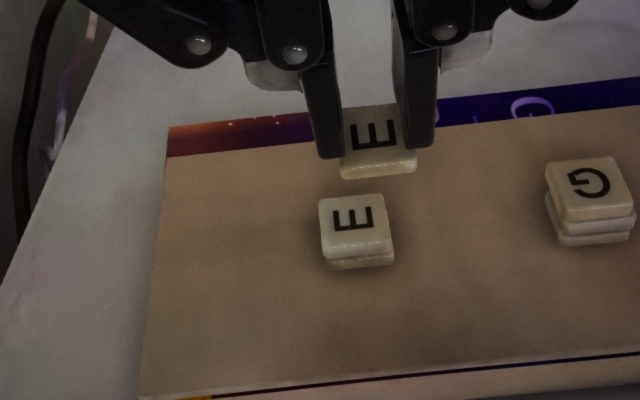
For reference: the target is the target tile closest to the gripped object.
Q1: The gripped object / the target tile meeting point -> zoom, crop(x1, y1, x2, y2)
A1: crop(290, 80, 490, 280)
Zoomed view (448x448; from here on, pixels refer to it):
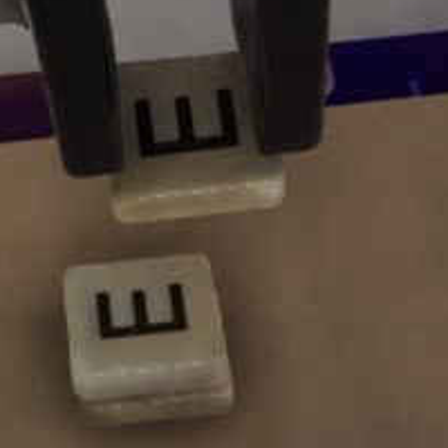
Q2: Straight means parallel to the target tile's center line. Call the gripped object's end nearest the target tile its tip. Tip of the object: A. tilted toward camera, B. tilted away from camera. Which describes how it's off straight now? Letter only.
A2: B
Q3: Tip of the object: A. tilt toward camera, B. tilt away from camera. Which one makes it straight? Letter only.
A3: A
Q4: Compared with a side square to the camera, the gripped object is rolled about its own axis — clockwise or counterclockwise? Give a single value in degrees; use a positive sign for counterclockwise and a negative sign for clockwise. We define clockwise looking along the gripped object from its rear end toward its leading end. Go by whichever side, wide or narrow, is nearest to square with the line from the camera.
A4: 3.2
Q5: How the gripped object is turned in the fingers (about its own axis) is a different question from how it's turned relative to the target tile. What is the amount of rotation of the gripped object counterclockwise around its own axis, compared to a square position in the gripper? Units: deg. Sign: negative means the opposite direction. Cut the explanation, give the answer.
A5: -0.9
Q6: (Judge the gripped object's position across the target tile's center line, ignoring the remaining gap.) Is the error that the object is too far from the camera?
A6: Yes
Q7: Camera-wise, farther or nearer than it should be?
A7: Farther
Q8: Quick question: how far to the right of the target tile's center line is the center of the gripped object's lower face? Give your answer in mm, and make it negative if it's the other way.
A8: 7.4
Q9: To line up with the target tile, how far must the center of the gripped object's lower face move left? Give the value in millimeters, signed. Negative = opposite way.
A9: 7.4
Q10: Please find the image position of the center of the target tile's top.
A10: (141, 311)
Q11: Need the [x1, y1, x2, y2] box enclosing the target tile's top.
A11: [61, 247, 227, 378]
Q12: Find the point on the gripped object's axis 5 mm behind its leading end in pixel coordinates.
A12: (189, 121)
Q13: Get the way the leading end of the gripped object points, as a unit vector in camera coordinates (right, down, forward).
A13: [0.10, 0.50, 0.86]
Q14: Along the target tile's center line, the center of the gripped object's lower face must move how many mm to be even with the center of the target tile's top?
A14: 27.2 mm
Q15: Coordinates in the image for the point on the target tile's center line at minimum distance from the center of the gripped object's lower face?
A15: (127, 156)
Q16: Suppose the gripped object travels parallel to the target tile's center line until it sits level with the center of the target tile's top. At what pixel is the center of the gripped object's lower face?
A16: (199, 301)
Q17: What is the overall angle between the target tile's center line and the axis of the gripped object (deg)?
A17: 12.5 degrees
